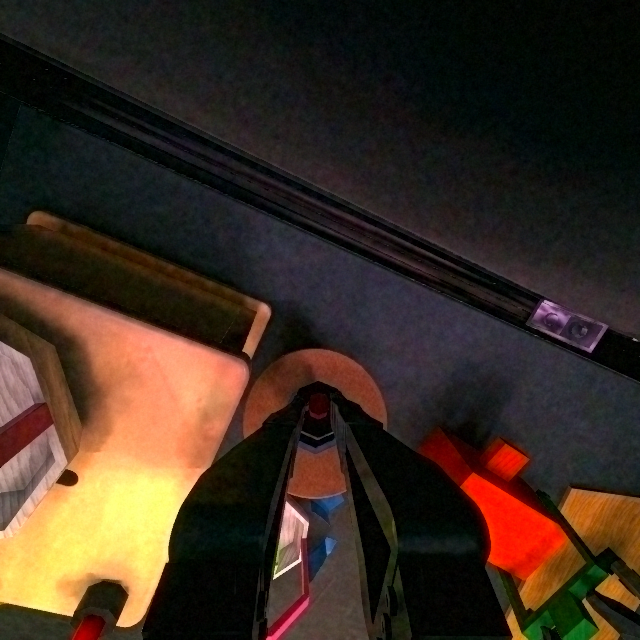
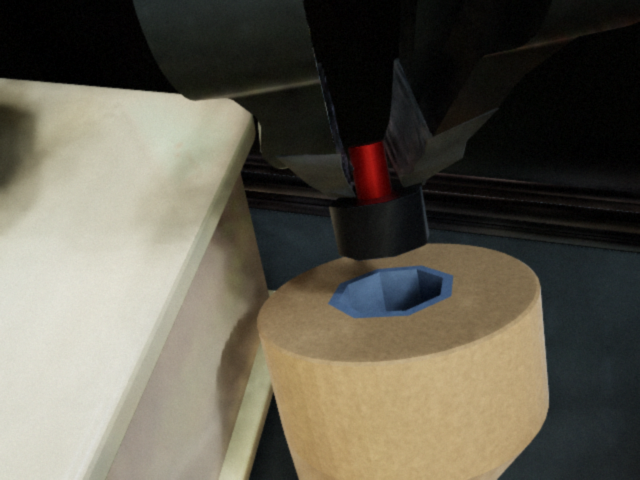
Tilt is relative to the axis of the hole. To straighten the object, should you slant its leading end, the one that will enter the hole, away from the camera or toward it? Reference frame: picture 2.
away
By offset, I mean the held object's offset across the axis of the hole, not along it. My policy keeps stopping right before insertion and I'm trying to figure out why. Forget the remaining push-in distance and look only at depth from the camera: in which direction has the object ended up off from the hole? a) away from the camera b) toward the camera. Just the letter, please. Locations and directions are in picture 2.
a
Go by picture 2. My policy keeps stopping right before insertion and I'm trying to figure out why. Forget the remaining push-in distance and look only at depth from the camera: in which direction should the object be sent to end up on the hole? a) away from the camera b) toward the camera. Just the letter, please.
b
